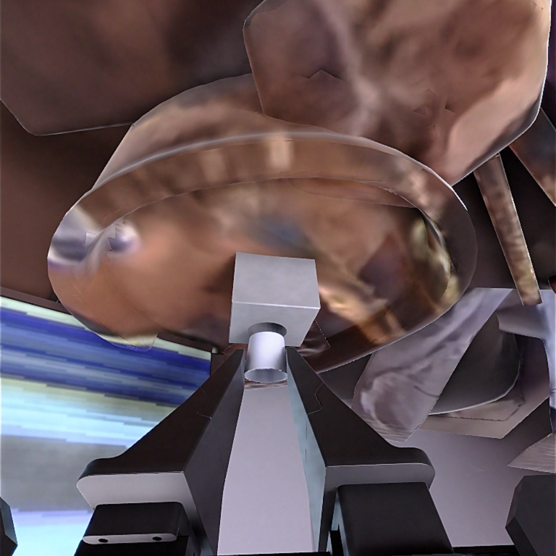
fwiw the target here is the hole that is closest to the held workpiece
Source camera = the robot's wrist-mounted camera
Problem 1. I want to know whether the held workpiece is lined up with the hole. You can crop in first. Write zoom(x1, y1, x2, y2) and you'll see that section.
zoom(210, 300, 310, 400)
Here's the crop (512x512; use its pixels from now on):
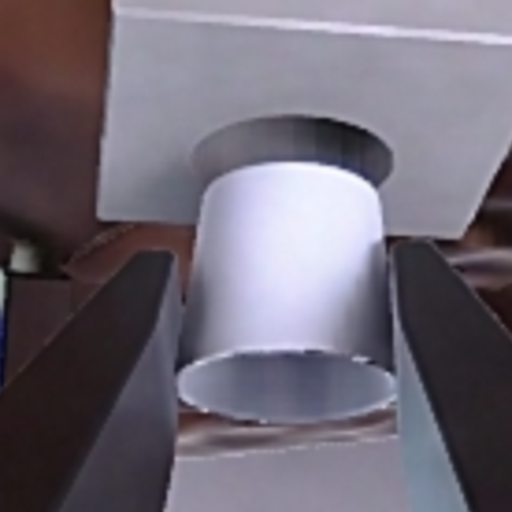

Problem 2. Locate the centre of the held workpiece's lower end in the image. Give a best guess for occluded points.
x=291, y=199

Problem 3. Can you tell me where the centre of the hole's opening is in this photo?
x=292, y=164

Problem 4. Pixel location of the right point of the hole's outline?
x=394, y=164

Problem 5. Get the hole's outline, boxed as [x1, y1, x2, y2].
[189, 114, 394, 209]

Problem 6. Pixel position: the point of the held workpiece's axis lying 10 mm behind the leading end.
x=289, y=292

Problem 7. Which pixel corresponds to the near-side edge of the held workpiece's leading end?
x=291, y=159

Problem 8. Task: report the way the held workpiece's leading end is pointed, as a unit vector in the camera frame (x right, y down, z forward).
[0.00, -0.81, 0.59]

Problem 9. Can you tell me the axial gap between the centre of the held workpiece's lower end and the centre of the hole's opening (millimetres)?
6.1

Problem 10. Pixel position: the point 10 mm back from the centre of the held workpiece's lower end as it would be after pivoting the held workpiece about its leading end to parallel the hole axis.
x=290, y=292

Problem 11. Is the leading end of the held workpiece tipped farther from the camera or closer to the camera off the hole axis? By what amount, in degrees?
1° closer

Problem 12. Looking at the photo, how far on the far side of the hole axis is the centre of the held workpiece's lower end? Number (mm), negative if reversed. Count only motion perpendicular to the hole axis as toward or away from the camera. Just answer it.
-4.2

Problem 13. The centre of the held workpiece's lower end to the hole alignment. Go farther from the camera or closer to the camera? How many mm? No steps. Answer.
4.2 mm farther

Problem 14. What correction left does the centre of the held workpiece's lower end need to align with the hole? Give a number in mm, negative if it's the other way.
0.0
